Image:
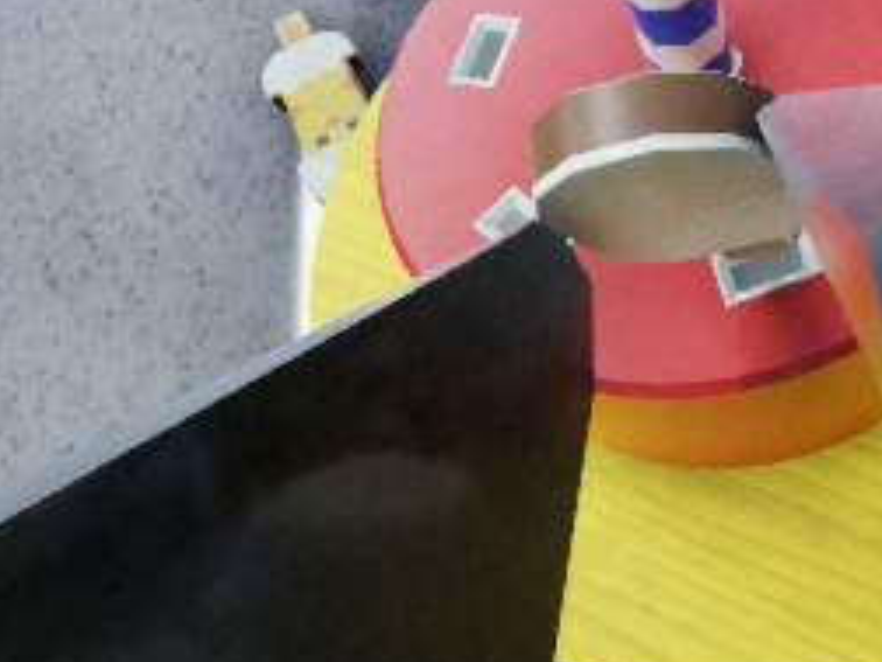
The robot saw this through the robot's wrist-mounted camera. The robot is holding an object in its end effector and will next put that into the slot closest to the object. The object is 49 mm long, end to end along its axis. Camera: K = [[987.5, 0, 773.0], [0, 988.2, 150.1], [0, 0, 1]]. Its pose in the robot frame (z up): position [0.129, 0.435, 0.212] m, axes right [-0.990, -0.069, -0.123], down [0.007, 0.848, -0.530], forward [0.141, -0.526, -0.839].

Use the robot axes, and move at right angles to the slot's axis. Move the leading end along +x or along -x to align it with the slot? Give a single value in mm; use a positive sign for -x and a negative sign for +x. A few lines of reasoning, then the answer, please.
Move right ≈ -0.5 mm, along [-0.95, -0.32, 0.00]
Move to the far side ≈ -0.6 mm, along [0.32, -0.95, 0.00]
x: -0.5 × -0.95 + -0.6 × 0.32 = 0.3 mm
=> -0.3
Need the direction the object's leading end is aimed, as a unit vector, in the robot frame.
[-0.15, -0.21, -0.96]
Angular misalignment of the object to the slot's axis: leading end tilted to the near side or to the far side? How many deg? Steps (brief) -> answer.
Leading end at [766, 250]
30 mm back along its center line: [685, 183]
If it were straight, that would be at [731, 127]
The difference has a component of 35.6 px to the near side
At about 7.71 px/mm, that's 35.6 / 7.71 = 4.6 mm
Its tail end leans asin(4.6 / 30) = 9° that way, so its leading end points to the far side
=> Far side, 9°
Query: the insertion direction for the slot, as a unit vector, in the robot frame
[0.00, 0.00, -1.00]
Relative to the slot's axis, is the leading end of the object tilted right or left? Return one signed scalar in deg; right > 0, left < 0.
12
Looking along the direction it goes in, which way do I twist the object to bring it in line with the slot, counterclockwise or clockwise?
Twist it 12° counterclockwise.
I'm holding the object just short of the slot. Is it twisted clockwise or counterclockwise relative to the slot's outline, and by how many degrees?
Clockwise, 12 degrees.
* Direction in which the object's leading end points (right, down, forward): [0.28, 0.33, 0.90]
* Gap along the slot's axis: 2.7 mm
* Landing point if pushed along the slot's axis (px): [769, 258]
